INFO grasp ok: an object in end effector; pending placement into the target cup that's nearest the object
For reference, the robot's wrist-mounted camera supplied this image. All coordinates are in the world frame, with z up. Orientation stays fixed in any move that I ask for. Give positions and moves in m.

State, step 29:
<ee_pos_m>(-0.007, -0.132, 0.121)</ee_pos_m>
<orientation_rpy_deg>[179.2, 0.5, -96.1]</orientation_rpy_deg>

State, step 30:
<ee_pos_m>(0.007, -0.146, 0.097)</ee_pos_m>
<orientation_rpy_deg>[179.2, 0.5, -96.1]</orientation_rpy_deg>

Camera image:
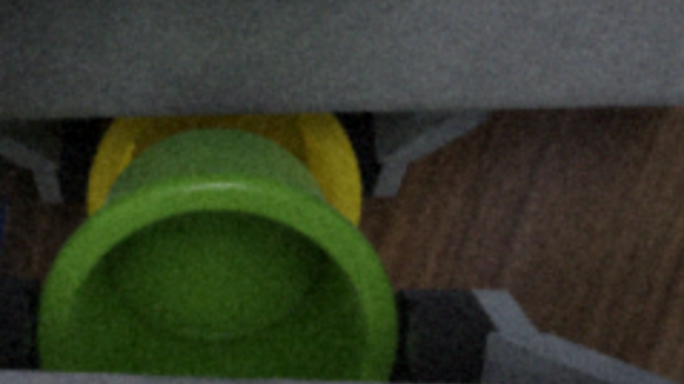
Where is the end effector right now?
(0.007, -0.146, 0.097)
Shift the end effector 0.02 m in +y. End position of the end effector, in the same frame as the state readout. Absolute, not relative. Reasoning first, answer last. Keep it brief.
Now at (0.007, -0.146, 0.097)
Move by (0.000, 0.020, 0.000)
x: 0.007 + 0.000 = 0.007
y: -0.146 + 0.020 = -0.126
z: 0.097 + 0.000 = 0.097
Answer: (0.007, -0.126, 0.097)
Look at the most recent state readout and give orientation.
[179.2, 0.5, -96.1]
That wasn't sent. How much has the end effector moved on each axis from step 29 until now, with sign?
(0.014, -0.014, -0.024)
